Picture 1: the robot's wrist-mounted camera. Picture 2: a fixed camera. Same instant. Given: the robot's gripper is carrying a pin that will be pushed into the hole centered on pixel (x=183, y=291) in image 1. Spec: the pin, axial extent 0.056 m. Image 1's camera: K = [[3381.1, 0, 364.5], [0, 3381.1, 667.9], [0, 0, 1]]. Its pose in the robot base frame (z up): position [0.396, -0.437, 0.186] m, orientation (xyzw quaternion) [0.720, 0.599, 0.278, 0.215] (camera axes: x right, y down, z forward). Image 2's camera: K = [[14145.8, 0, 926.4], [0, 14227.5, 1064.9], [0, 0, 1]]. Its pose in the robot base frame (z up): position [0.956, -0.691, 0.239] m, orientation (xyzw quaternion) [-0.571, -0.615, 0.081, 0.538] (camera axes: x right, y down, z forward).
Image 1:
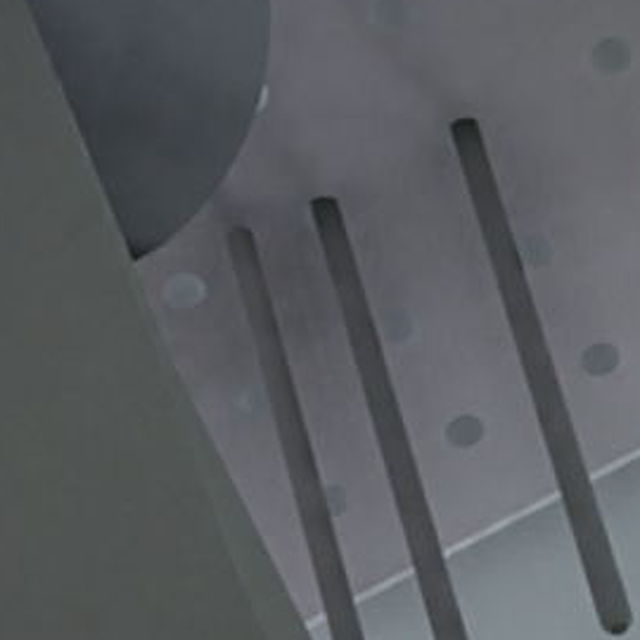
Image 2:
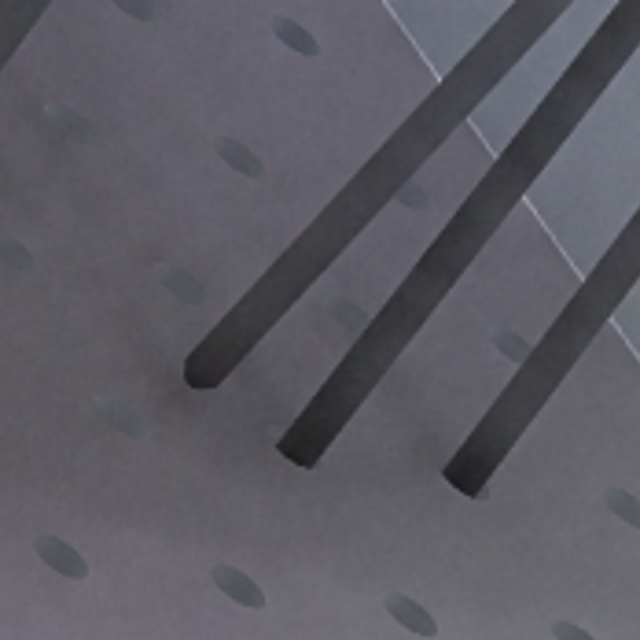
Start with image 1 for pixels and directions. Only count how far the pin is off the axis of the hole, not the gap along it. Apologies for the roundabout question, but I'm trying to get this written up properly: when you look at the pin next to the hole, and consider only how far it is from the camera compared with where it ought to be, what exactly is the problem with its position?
It's too close to the camera

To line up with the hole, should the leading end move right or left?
left

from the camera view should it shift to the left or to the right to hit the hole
to the left

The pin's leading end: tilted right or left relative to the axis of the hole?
left

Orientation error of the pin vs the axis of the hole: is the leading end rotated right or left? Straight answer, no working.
left

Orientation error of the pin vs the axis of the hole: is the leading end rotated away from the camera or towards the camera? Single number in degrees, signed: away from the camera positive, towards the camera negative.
-7

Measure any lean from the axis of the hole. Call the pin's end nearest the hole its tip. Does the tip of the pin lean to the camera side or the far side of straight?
It leans to the camera side, by 7°.
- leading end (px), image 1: [237, 231]
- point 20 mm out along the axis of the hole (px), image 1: [219, 486]
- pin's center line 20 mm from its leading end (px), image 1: [297, 453]
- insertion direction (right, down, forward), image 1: [-0.14, -0.64, 0.75]
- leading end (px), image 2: [192, 382]
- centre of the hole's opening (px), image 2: [121, 417]
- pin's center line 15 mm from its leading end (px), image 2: [422, 133]
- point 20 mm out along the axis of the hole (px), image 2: [403, 36]
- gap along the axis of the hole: 1 mm
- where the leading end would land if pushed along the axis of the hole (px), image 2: [183, 393]
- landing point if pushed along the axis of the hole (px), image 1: [236, 225]

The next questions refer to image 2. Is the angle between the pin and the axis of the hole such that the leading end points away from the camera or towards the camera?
away

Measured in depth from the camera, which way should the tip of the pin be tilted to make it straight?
Toward the camera
